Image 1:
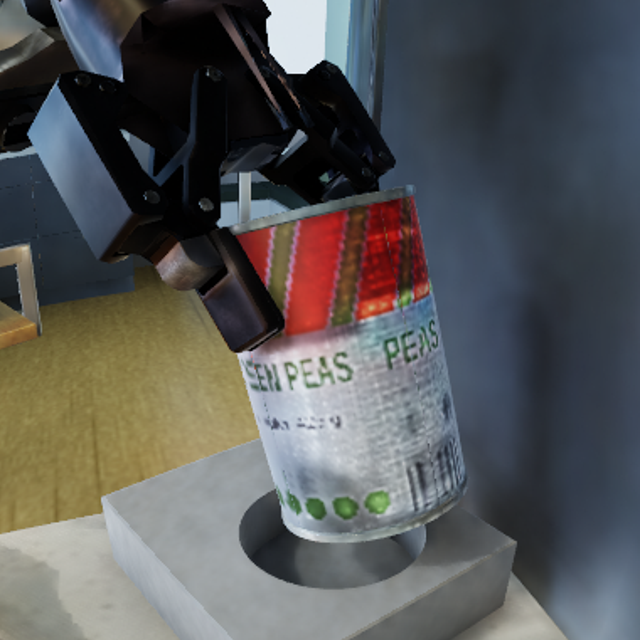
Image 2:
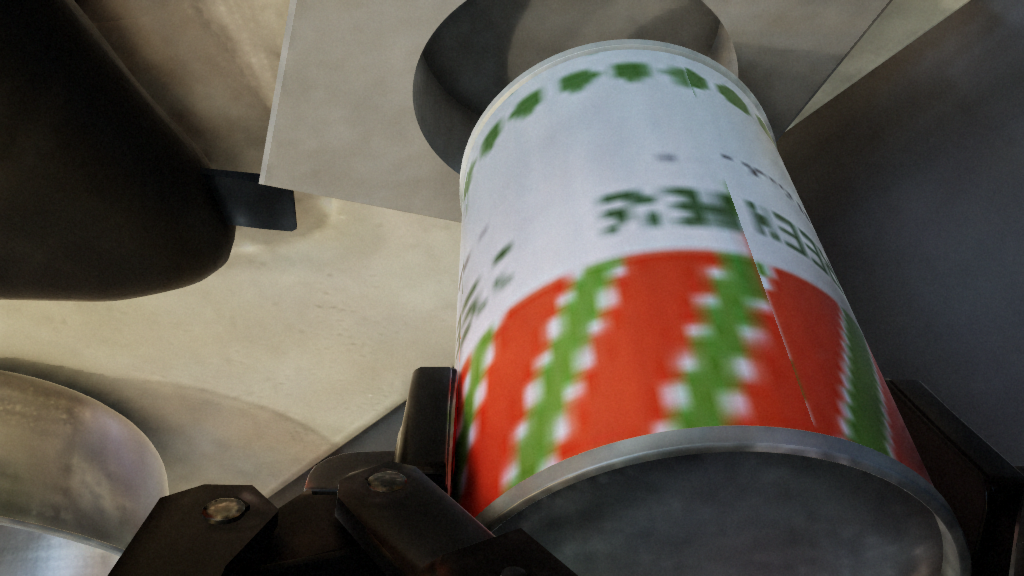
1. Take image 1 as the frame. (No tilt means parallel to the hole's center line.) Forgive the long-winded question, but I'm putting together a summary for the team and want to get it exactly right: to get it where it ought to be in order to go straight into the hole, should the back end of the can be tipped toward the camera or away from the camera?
Toward
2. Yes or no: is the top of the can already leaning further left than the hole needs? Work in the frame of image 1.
yes
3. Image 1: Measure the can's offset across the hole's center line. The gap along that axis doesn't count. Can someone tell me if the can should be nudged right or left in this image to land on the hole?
It should be nudged left.
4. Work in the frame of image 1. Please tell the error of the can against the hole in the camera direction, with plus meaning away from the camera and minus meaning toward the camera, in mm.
+1.9 mm
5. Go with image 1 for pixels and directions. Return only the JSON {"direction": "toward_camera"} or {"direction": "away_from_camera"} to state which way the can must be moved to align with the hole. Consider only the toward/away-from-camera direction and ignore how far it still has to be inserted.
{"direction": "toward_camera"}
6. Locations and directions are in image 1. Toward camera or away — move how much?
1.9 mm toward the camera.
